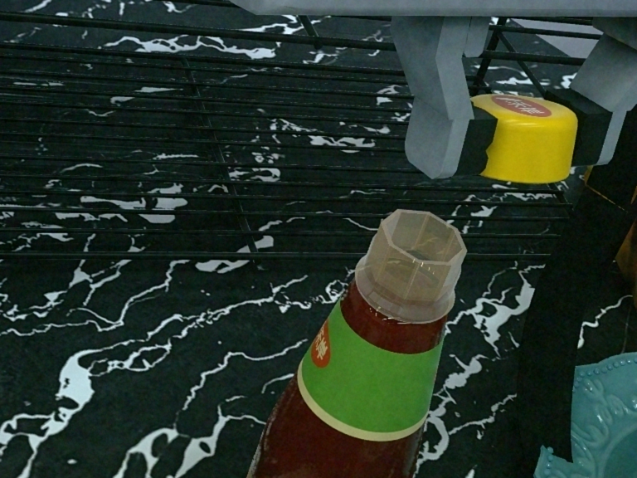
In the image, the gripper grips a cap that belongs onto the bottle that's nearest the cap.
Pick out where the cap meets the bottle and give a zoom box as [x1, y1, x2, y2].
[307, 50, 637, 380]
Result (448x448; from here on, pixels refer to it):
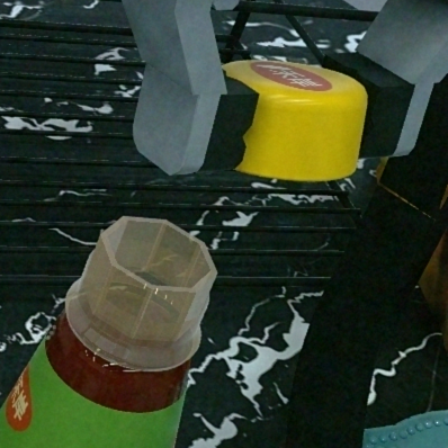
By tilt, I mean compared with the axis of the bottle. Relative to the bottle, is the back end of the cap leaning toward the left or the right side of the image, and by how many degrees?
Toward the left side, 14 degrees
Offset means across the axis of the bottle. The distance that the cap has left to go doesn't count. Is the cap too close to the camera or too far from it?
Too far
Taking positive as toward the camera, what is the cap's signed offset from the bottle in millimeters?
-6.5 mm
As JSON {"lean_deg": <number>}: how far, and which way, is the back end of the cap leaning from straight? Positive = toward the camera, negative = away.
{"lean_deg": -15}
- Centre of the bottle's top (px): (159, 253)
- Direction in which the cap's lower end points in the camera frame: [-0.09, 0.94, 0.34]
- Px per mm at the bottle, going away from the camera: 2.7
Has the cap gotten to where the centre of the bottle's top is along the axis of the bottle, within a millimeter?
No
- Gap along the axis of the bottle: 28.1 mm
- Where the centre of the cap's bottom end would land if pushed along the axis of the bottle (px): (231, 264)
